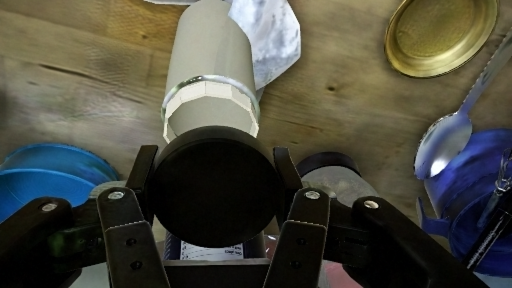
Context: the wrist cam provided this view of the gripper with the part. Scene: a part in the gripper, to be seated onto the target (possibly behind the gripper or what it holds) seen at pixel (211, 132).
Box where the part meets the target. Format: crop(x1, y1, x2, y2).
crop(80, 60, 290, 270)
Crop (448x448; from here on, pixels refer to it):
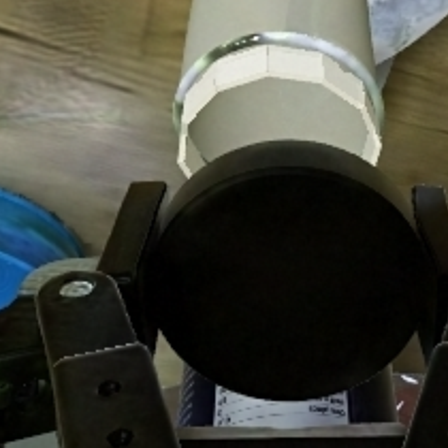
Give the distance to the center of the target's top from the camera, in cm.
18.6 cm
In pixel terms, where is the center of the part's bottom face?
(290,257)
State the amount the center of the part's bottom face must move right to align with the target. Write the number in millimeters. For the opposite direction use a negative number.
-2.0
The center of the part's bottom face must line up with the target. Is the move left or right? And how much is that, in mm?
2.0 mm left
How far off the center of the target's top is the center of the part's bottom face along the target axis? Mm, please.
30.5 mm
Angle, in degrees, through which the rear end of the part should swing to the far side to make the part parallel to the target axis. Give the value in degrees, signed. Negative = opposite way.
+17
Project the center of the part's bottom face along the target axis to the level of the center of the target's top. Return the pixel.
(289,155)
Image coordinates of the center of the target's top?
(280,154)
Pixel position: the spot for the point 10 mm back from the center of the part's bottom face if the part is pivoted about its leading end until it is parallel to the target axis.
(290,297)
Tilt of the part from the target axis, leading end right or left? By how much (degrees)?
0 degrees
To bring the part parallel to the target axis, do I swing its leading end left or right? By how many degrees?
0 degrees
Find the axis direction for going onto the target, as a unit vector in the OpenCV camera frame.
[-0.08, -0.67, 0.74]
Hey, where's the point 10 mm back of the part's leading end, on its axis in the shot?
(290,285)
